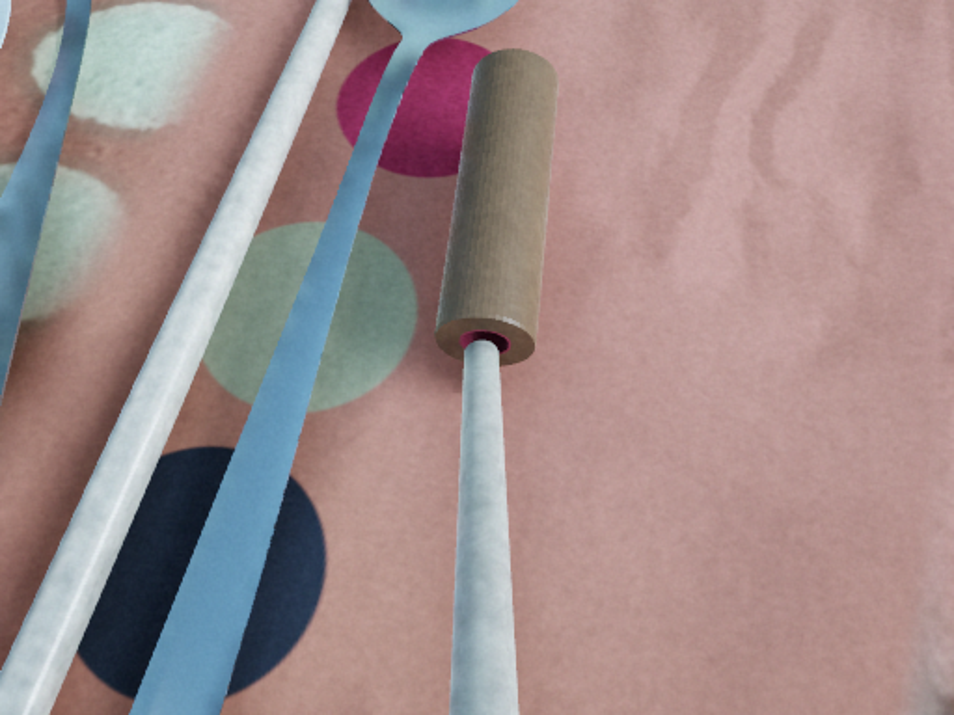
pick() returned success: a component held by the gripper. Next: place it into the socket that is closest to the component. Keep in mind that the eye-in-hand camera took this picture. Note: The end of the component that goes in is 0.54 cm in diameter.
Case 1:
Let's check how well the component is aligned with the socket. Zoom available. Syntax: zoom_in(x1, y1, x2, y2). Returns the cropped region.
zoom_in(350, 280, 610, 540)
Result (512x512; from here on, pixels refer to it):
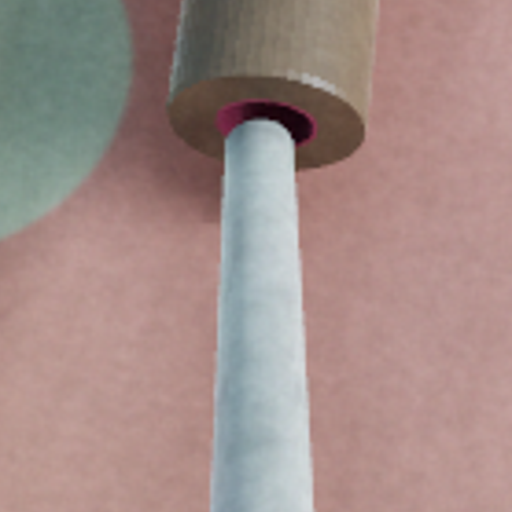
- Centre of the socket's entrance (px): (266, 125)
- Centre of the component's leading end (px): (259, 140)
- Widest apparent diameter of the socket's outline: 93 px
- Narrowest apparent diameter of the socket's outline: 44 px
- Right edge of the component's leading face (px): (293, 142)
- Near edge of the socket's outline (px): (269, 102)
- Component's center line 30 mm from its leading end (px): (261, 439)
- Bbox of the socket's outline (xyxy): [220, 102, 312, 147]
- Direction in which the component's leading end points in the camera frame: [0.00, -0.55, 0.83]
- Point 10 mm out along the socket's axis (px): (251, 253)
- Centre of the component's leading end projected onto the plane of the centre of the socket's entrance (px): (262, 111)
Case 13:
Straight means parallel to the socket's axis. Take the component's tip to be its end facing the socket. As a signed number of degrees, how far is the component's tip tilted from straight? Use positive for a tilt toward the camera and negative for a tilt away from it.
-29°
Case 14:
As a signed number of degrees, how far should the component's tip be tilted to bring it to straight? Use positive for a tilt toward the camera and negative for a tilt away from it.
+29°
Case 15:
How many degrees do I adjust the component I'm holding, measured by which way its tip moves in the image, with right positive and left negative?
4°
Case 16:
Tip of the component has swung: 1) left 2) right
1
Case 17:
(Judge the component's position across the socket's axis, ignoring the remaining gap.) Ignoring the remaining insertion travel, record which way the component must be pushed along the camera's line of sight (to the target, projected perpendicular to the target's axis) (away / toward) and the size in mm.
Away, 2.0 mm
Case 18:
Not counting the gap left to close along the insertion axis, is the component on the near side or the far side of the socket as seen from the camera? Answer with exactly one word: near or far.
near
